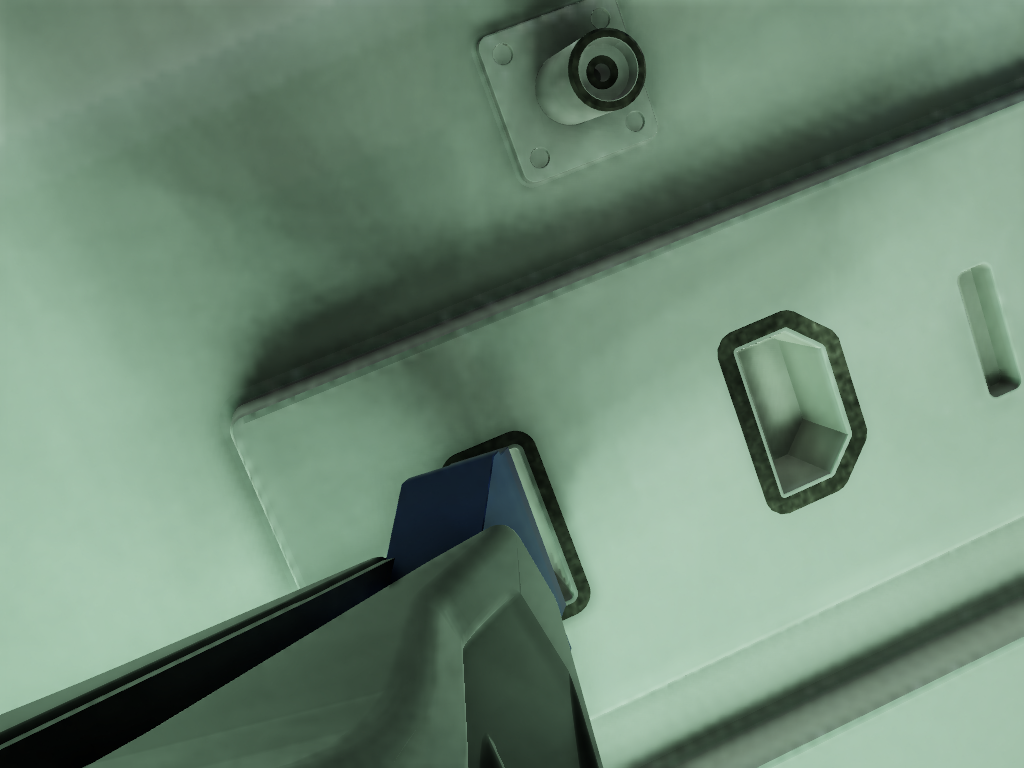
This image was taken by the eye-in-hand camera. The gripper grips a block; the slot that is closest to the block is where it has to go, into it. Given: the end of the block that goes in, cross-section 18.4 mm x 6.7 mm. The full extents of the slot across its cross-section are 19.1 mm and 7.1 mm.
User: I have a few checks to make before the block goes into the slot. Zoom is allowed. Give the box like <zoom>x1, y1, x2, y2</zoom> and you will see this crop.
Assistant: <zoom>230, 290, 640, 700</zoom>
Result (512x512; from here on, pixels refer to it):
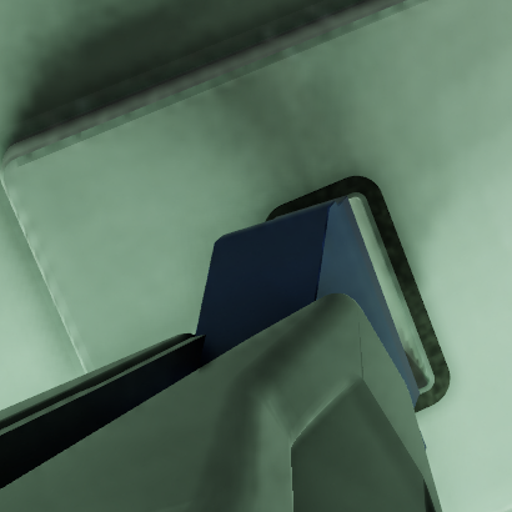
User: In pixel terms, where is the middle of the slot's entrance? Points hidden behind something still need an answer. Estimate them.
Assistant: [358, 306]
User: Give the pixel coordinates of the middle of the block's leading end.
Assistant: [347, 305]
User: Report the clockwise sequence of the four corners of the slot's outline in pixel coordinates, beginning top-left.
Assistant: [285, 228], [356, 197], [428, 382], [359, 413]
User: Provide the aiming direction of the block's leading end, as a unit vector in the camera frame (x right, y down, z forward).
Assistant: [0.20, -0.16, 0.97]
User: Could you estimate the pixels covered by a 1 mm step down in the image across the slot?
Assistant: 10.6
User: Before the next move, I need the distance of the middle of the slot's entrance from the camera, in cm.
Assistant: 12.7 cm
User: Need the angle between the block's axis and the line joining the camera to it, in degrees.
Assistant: 21 deg
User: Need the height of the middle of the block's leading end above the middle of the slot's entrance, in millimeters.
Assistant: 8.5 mm
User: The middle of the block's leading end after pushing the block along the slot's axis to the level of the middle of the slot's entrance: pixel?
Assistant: [328, 281]
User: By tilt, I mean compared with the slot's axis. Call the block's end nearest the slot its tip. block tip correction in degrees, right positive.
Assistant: -24
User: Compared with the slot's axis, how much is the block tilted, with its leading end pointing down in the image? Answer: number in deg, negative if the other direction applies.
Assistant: -2
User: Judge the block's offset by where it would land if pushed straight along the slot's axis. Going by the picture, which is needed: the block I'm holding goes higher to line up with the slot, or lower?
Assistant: lower
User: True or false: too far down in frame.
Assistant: False
